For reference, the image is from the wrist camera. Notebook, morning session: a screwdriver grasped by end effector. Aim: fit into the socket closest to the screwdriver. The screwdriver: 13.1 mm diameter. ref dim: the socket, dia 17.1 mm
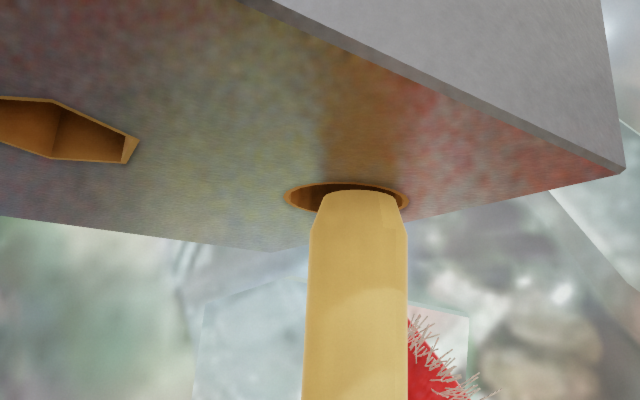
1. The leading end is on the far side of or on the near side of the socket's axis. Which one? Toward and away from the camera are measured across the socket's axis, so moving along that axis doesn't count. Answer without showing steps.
Near side

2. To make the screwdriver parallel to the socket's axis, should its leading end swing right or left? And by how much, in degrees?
Right, 0.1°

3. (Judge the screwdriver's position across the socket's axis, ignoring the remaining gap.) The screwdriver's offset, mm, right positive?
1.9 mm

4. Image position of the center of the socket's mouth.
(345, 201)

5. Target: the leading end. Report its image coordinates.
(359, 199)

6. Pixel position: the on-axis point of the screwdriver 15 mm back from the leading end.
(356, 311)

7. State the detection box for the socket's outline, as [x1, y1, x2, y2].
[289, 183, 402, 215]

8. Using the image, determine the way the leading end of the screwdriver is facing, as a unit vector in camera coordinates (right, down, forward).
[0.05, -0.96, 0.26]

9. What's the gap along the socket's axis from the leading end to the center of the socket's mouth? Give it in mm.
0.9 mm

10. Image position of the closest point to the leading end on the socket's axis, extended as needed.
(345, 207)

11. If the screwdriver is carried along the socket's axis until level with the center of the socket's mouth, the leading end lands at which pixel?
(359, 193)
